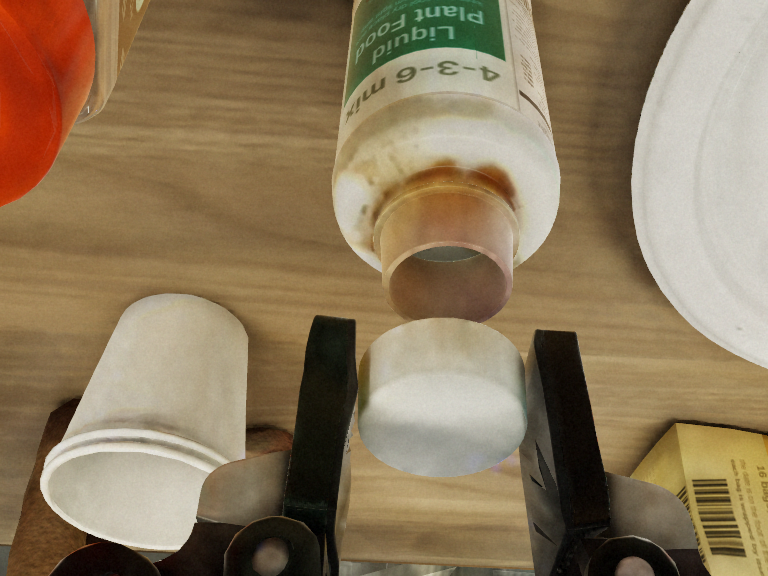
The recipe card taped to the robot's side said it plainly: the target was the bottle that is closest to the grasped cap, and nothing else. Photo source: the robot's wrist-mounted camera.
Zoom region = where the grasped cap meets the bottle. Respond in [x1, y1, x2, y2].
[310, 140, 610, 440]
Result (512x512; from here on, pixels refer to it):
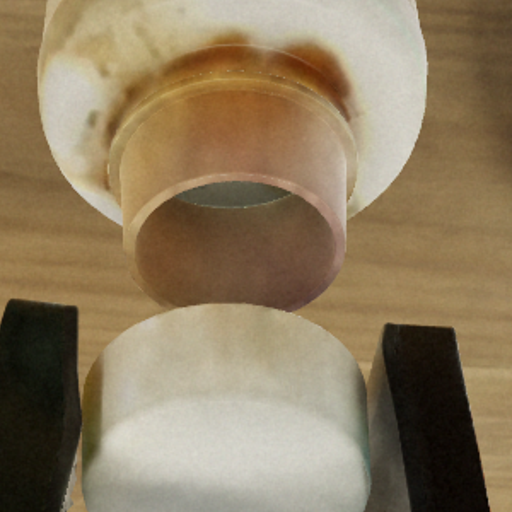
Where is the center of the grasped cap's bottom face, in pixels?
[223, 397]
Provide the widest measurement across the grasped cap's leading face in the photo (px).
282 px
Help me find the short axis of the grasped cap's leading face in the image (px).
185 px
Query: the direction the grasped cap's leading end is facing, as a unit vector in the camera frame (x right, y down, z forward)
[0.03, -0.69, 0.72]
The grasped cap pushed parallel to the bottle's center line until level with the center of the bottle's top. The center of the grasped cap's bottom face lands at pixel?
[221, 290]
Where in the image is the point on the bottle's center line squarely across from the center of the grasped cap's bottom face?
[237, 361]
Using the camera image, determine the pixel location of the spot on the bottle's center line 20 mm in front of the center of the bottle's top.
[238, 415]
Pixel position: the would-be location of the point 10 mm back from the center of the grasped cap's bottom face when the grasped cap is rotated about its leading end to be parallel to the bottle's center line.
[225, 485]
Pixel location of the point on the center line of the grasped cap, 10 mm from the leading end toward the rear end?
[225, 481]
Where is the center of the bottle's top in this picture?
[234, 253]
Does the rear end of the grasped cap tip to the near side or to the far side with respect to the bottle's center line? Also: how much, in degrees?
Near side, 3 degrees
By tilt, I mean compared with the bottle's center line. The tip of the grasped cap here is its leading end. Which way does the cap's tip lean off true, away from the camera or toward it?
Away
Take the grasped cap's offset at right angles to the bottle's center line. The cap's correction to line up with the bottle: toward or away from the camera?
Toward
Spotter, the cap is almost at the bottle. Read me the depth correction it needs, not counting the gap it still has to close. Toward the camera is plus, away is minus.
+5.5 mm
